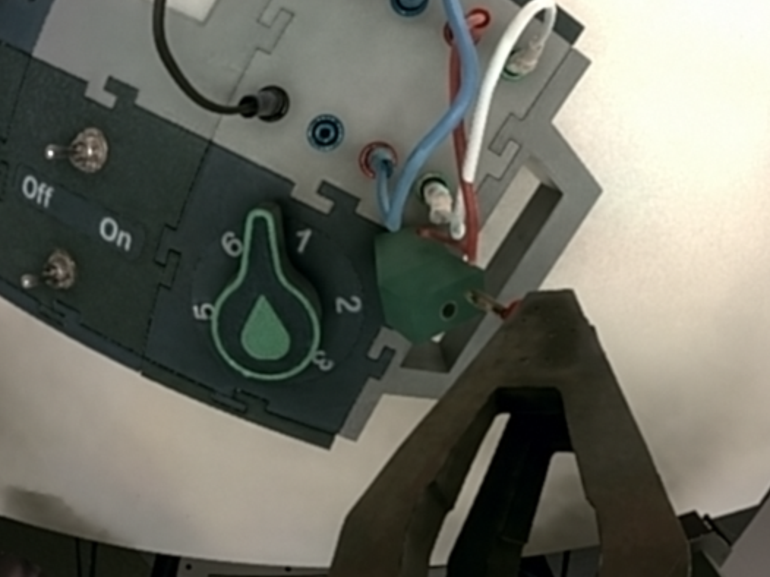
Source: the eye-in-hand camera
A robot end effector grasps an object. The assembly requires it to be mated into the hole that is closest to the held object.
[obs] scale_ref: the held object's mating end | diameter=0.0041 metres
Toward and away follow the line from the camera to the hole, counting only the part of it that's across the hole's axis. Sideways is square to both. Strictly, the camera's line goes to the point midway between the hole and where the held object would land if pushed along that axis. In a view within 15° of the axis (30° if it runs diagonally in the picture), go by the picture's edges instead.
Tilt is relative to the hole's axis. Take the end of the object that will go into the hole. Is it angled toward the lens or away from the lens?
Toward the lens
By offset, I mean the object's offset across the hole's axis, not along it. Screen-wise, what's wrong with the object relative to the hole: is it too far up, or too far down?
It's too far up on the screen.
